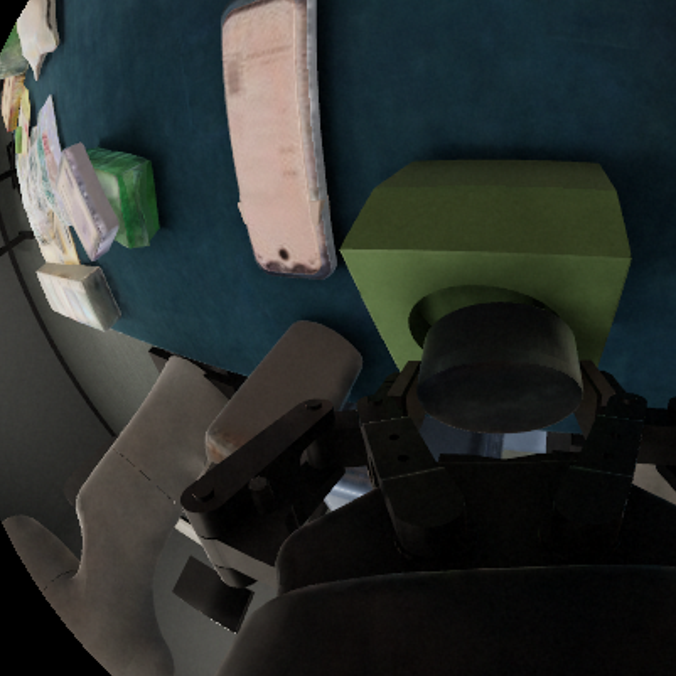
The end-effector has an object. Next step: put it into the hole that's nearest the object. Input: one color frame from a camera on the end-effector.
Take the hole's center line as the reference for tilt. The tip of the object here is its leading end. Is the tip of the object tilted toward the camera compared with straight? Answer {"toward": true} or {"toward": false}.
{"toward": false}

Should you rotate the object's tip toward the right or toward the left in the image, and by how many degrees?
Toward the right, 6°

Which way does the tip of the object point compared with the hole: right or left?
Left

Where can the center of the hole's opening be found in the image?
(487, 338)

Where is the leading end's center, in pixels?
(500, 351)

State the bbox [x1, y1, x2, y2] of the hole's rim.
[408, 285, 568, 376]

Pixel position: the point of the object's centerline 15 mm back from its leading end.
(500, 383)

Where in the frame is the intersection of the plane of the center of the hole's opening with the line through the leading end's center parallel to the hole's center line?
(501, 338)

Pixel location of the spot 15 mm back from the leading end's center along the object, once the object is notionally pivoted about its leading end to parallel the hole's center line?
(496, 384)

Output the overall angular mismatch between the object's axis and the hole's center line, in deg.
7
